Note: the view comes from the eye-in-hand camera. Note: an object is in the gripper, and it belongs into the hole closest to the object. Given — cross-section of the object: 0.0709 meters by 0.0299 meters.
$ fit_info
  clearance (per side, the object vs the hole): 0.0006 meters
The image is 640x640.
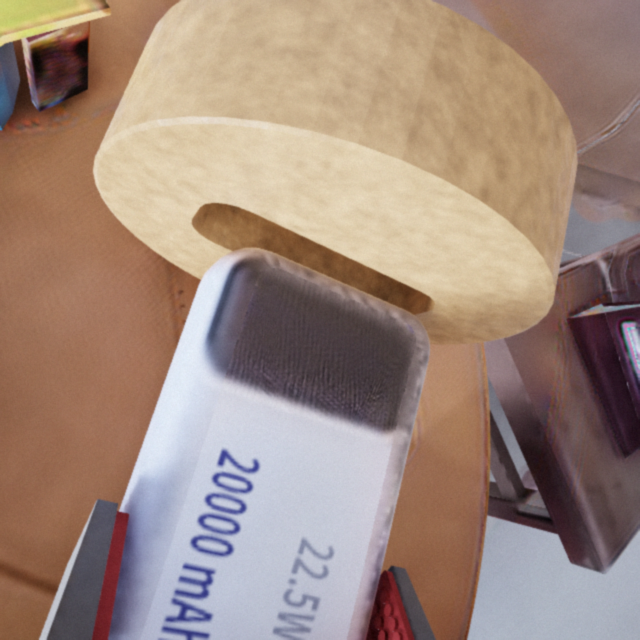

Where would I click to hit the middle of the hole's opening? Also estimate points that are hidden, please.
(316, 267)
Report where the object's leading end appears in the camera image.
(328, 286)
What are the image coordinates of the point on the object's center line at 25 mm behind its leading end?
(305, 365)
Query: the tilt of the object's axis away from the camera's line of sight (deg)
71
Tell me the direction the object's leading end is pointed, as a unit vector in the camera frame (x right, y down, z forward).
[0.27, -0.93, 0.26]
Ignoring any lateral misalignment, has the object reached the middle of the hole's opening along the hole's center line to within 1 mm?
Yes
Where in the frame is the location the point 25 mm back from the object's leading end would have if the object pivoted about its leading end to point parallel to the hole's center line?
(304, 364)
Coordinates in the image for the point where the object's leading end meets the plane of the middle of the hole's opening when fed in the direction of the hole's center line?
(328, 283)
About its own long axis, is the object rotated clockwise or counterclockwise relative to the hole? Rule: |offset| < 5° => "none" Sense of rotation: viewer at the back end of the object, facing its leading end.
none
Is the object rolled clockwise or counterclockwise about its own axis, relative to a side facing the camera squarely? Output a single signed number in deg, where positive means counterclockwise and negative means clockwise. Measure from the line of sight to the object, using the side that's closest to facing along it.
-22
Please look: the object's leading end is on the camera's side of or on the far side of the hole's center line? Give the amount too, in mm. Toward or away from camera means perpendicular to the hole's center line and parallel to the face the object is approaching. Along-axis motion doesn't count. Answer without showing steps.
10.2 mm to the far side
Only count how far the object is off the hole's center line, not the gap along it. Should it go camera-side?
Yes.
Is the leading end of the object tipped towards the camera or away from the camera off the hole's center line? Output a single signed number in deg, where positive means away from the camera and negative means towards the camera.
0
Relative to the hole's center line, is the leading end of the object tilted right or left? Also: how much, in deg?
1° left
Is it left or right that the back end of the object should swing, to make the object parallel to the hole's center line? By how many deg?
1° left
